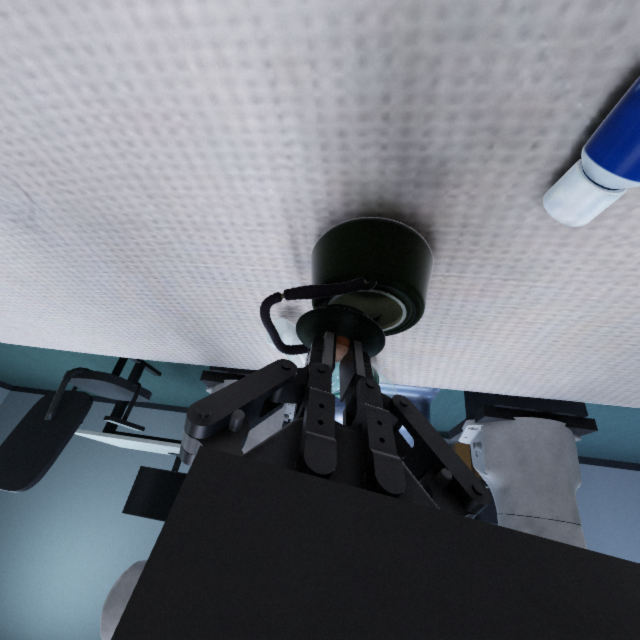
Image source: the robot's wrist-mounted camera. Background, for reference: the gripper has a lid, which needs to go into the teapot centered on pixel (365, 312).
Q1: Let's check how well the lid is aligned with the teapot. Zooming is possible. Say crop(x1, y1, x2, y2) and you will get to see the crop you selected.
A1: crop(250, 190, 490, 430)
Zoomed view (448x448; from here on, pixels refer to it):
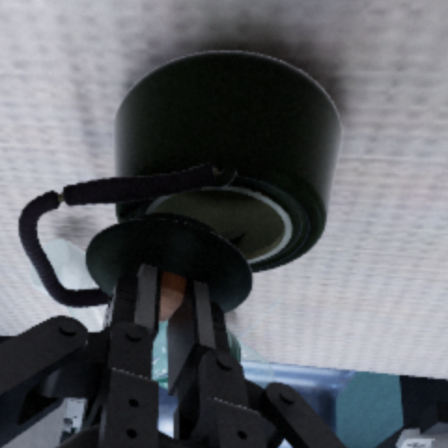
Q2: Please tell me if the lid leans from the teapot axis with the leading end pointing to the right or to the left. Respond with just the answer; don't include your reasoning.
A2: Right
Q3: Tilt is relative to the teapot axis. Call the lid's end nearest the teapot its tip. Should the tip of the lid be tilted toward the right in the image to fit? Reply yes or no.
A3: no
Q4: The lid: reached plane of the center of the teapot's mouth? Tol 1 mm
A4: No
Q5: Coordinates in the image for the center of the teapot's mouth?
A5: (216, 229)
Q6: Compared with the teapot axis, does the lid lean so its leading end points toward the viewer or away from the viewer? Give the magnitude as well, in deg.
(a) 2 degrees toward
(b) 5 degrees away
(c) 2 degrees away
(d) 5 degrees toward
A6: b
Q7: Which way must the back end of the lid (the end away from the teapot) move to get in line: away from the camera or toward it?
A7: Away from the camera
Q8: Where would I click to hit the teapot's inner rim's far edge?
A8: (211, 262)
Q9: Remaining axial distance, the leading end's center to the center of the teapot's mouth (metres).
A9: 0.0172 m
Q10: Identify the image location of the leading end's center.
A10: (172, 247)
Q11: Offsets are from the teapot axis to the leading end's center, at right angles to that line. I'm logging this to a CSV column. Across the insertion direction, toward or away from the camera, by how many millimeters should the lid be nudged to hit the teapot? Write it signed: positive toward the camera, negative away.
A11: -11.0
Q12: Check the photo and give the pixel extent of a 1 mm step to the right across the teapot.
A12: 2.5
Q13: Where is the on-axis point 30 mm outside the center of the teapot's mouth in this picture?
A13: (210, 296)
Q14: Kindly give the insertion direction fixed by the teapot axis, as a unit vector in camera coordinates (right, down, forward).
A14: [0.15, -0.85, 0.51]
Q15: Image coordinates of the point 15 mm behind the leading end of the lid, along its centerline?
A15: (165, 281)
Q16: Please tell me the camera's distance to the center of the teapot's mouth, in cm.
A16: 24.1 cm
